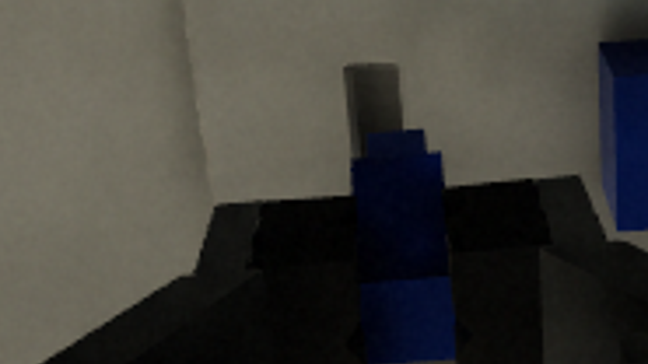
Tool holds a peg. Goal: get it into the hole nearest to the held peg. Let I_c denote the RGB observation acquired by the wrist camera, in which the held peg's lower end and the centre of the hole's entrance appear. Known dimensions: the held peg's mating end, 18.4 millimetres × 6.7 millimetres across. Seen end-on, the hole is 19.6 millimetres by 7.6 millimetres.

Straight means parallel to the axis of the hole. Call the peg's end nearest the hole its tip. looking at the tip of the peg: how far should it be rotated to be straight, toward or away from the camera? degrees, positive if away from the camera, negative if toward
+4°
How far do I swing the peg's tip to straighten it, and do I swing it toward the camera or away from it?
4°, away from the camera
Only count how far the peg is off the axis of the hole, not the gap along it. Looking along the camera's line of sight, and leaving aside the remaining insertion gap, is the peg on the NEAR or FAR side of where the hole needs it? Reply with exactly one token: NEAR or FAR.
NEAR
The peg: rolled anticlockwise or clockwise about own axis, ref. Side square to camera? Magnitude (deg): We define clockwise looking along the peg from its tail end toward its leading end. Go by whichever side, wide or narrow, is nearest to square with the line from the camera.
2 deg anticlockwise
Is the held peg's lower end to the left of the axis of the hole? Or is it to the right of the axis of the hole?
Right
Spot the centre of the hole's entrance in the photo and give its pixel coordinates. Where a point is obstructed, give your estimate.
(376, 130)
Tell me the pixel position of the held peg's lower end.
(402, 201)
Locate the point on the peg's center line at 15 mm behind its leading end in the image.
(405, 267)
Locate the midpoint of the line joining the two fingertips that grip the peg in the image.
(403, 243)
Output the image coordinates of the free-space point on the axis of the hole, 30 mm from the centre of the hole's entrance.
(361, 221)
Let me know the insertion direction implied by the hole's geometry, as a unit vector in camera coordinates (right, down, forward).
[0.02, -0.33, 0.94]
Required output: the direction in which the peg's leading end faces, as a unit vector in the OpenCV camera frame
[-0.04, -0.39, 0.92]
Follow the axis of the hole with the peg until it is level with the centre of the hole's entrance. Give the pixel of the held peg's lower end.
(409, 127)
